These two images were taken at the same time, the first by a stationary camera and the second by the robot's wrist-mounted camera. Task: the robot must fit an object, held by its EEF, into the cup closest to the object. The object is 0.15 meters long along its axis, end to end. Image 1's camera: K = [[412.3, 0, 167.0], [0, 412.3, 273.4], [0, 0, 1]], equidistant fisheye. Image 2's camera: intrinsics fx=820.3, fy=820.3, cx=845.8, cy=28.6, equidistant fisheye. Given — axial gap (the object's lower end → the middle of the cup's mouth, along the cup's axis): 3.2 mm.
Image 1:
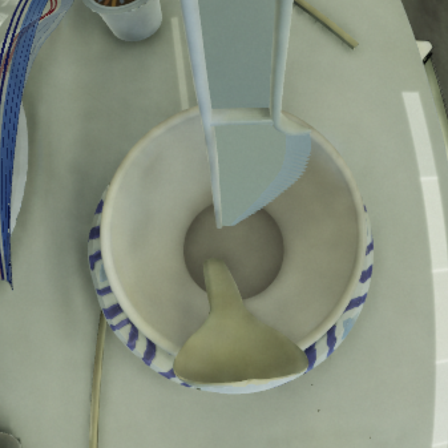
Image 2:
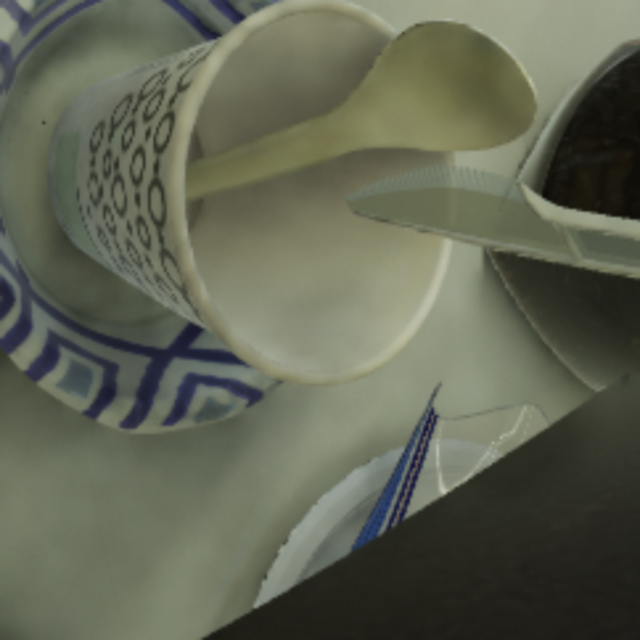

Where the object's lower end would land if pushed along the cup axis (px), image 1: (227, 226)
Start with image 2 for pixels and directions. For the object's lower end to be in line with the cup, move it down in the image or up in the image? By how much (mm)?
Up, 1.9 mm
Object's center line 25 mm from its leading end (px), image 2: (414, 220)
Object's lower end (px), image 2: (346, 203)
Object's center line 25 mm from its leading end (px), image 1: (225, 200)
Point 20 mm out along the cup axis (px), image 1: (232, 221)
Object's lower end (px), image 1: (227, 225)
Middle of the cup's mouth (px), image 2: (336, 194)
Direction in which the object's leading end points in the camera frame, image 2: [-0.94, 0.00, 0.35]
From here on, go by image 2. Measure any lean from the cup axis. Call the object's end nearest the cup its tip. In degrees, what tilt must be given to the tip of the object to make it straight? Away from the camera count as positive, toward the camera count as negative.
-5.7°
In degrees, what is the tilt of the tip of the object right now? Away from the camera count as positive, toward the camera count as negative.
+5.7°
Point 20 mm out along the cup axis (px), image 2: (394, 198)
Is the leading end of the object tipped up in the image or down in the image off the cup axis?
Up
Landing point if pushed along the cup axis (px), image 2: (337, 202)
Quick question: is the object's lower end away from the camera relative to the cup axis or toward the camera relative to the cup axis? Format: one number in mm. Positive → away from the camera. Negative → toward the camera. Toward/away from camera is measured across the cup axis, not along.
0.5
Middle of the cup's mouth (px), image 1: (232, 229)
